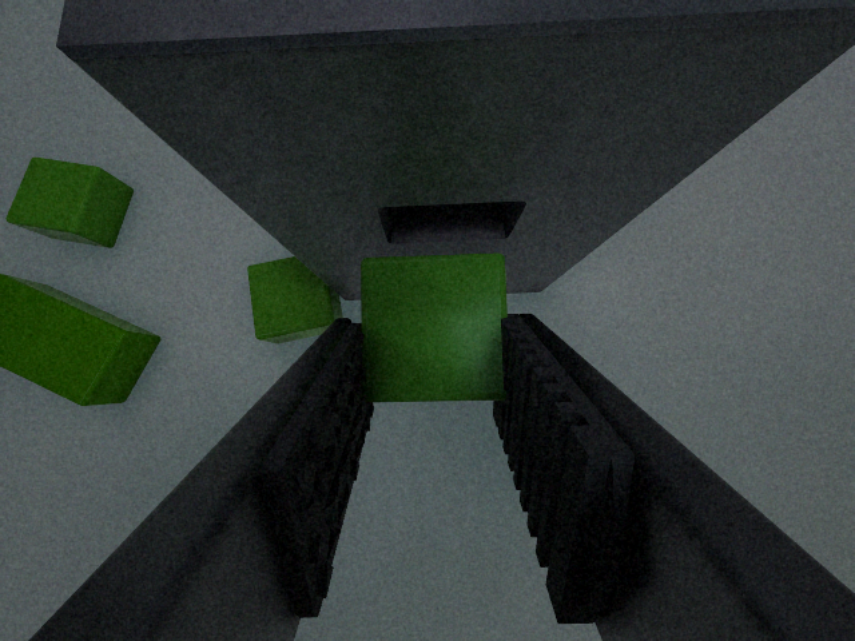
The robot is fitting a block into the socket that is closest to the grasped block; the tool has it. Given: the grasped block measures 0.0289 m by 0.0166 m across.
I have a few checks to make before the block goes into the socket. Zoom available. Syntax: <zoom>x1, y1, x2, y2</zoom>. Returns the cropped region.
<zoom>260, 100, 650, 490</zoom>
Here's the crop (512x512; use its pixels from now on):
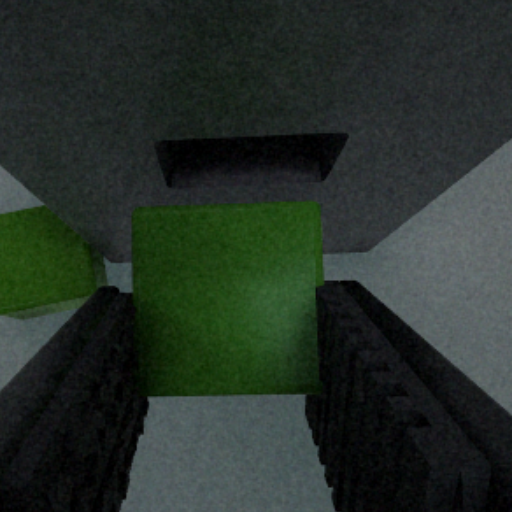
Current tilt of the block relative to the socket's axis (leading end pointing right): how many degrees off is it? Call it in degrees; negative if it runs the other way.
1.3
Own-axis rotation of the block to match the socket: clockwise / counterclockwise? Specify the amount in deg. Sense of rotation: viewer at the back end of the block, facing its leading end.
clockwise, 1.7°
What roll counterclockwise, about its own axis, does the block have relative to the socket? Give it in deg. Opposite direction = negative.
1.7
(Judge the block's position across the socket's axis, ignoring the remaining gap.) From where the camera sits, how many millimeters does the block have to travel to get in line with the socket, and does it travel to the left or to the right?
4 mm, to the right
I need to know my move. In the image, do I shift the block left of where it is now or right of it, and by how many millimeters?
Right of it, 4 mm
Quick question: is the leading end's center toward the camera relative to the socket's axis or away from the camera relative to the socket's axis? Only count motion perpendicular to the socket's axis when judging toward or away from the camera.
away
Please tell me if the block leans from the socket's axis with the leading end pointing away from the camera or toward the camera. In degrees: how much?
toward, 6.2°
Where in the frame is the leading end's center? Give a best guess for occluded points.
(226, 214)
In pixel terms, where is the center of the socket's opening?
(248, 163)
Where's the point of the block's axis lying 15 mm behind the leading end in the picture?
(228, 303)
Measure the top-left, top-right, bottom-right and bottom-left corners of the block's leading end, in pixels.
(129, 204), (322, 197), (304, 222), (151, 227)
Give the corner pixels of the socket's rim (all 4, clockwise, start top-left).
(152, 141), (351, 131), (324, 181), (167, 188)
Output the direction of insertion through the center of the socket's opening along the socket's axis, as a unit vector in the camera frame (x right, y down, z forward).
[-0.04, -0.98, 0.18]
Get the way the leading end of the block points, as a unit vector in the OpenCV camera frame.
[-0.02, -1.00, 0.07]
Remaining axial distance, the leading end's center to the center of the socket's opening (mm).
8 mm
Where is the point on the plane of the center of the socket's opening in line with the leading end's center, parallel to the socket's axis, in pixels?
(224, 169)
